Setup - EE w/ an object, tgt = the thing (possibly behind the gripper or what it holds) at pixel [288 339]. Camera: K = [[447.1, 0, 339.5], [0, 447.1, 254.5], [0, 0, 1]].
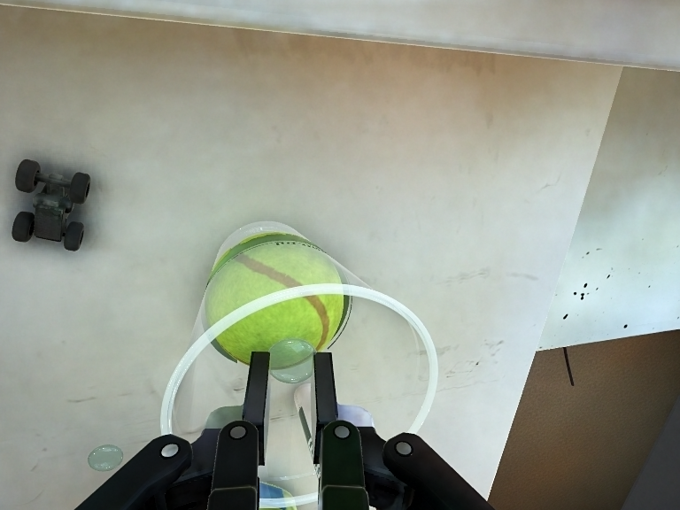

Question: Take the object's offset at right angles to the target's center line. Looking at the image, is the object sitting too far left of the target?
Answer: Yes
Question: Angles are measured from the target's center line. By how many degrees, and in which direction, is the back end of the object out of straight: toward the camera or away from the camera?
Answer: 4°, toward the camera
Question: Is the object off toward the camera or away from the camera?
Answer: away from the camera
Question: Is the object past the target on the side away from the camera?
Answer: Yes
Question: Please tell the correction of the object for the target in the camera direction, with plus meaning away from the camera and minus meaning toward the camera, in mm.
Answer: -2.1 mm
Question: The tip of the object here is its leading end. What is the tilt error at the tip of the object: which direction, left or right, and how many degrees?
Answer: Right, 12°
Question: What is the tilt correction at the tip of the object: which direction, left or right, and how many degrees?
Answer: Left, 12°
